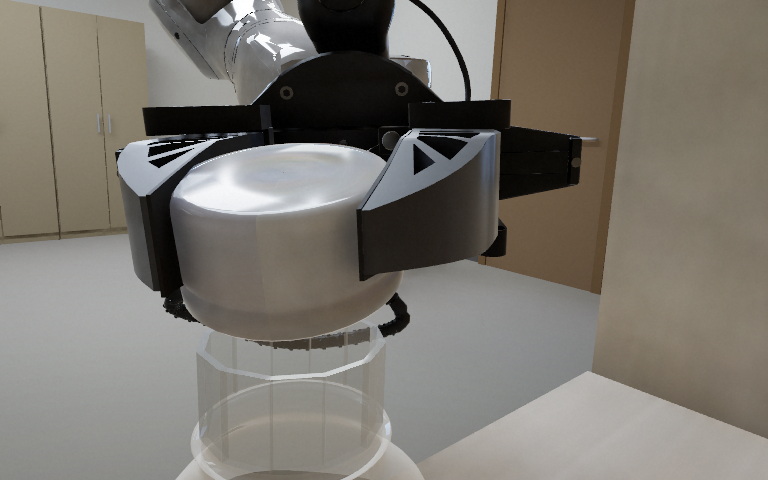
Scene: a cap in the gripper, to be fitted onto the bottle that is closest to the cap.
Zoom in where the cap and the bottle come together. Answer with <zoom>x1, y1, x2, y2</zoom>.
<zoom>70, 100, 440, 470</zoom>
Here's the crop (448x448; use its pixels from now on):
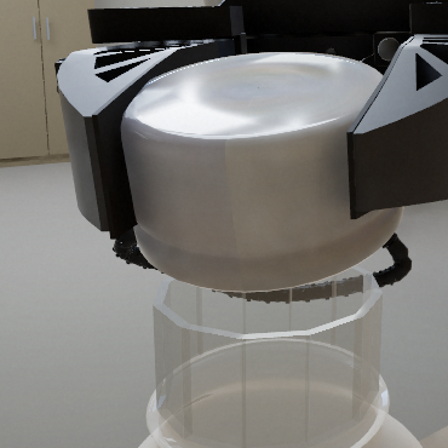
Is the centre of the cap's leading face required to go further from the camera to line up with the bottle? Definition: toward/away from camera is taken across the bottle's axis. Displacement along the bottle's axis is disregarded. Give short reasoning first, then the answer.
Bottom at [274, 211], bottle at [271, 287]
Gap along the axis ≈ 11.8 mm
Pushed straight on, it lands at [274, 282]
Its miss has a component of 4.5 px further from the camera
Scale that way ≈ 2.36 px/mm
Offset = 4.5 / 2.36 = 1.9 mm
Answer: no
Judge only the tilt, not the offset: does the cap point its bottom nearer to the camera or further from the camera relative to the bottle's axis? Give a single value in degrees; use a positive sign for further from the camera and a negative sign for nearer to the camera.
15
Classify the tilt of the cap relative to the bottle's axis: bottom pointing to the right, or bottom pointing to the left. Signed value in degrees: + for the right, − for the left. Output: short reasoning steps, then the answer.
Bottom at [274, 211]
20 mm back along its center line: [259, 92]
If it were straight, that would be at [274, 84]
The difference has a component of 15.4 px to the left
At about 6.89 px/mm, that's 15.4 / 6.89 = 2.2 mm
Its top leans asin(2.2 / 20) = 6° that way, so its bottom points to the right
Answer: 6
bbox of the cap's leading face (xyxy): [137, 155, 403, 294]
